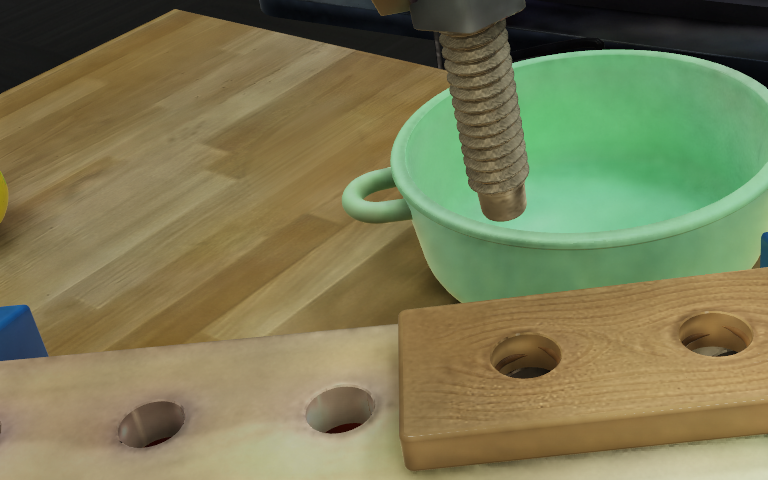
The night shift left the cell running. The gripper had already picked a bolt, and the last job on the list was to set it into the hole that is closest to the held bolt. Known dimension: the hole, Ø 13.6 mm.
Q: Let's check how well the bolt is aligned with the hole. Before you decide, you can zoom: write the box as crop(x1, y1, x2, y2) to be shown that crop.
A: crop(300, 0, 760, 460)
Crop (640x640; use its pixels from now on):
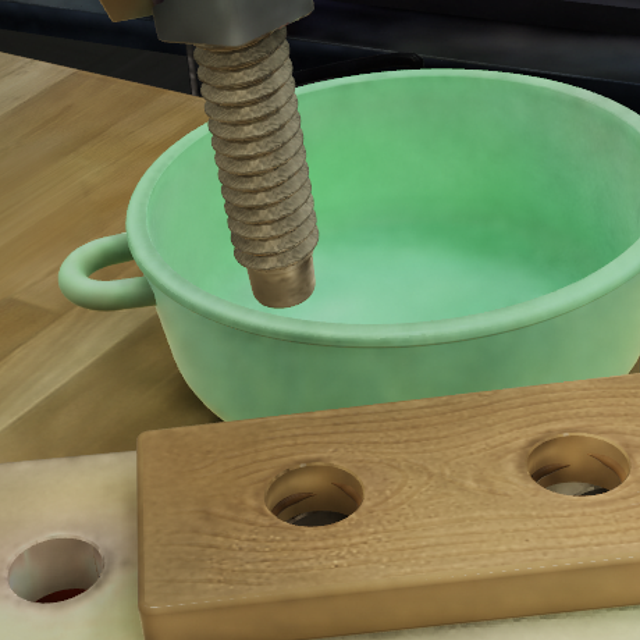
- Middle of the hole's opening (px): [314, 493]
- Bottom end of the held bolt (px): [284, 291]
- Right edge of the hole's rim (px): [363, 489]
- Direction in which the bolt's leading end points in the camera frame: [0.21, 0.78, 0.59]
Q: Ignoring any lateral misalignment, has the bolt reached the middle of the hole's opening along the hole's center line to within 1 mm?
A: No
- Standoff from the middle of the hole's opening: 30 mm
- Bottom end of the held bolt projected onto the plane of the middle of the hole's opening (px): [304, 471]
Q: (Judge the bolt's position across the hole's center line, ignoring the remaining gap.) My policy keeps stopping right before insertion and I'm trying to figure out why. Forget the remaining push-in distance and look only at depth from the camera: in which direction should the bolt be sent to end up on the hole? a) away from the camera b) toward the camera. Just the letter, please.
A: b
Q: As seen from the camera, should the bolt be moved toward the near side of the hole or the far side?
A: near
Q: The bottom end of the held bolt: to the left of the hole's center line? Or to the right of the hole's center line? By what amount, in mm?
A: 1 mm left
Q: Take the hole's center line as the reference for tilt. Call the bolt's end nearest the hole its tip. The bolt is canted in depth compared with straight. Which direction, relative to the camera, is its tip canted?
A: Away from the camera
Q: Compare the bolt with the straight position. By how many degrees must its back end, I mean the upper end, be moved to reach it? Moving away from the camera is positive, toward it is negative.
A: +4°
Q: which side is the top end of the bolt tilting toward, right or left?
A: left
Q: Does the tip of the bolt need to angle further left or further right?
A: Further left
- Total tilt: 6 degrees
